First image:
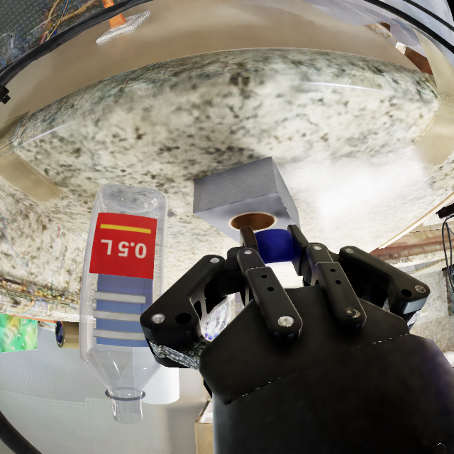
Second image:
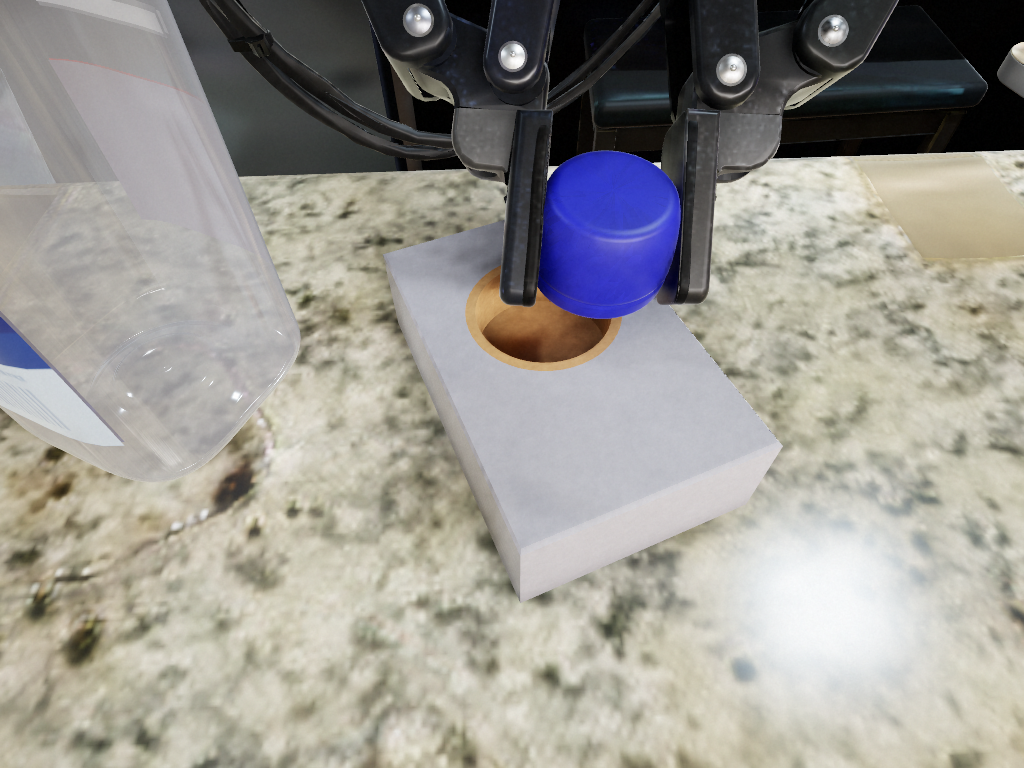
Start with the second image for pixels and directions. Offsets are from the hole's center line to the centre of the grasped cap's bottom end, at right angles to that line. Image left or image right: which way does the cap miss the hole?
Image right

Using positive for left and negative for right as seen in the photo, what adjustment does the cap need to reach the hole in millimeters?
+11.5 mm

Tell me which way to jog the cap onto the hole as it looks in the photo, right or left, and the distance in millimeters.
Left, 11.5 millimeters

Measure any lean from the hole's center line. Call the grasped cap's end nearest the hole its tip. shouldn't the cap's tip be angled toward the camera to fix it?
yes

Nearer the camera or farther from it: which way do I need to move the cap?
Nearer the camera.

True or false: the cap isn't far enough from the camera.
False

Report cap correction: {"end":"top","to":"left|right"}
{"end":"top","to":"left"}

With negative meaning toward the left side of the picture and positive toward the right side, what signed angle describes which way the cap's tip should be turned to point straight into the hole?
+2°
